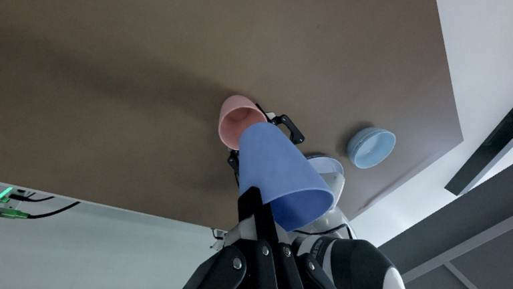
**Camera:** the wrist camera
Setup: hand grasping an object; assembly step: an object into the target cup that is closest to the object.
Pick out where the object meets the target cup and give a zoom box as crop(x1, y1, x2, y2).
crop(140, 10, 360, 230)
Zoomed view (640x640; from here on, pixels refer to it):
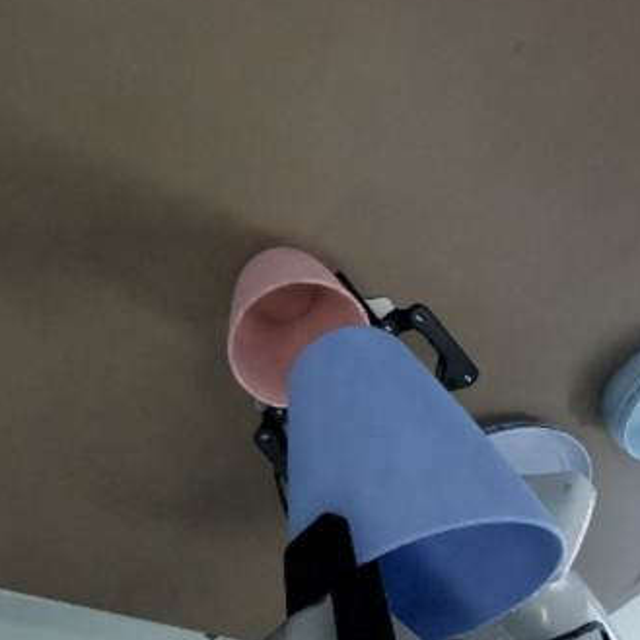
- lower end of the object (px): x=348, y=373
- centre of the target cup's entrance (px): x=302, y=349
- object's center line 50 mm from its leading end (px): x=379, y=455
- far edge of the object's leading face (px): x=362, y=411
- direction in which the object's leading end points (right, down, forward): [-0.23, -0.65, 0.72]
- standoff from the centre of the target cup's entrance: 45 mm
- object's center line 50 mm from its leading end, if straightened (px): x=380, y=441
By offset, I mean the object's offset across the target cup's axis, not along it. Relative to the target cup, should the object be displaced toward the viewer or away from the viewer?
Away from the viewer
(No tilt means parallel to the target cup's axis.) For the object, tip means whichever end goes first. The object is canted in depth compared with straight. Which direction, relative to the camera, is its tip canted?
Toward the camera
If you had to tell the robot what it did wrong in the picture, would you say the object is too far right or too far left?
I'd say it's too far right.
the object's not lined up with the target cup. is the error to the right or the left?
to the right
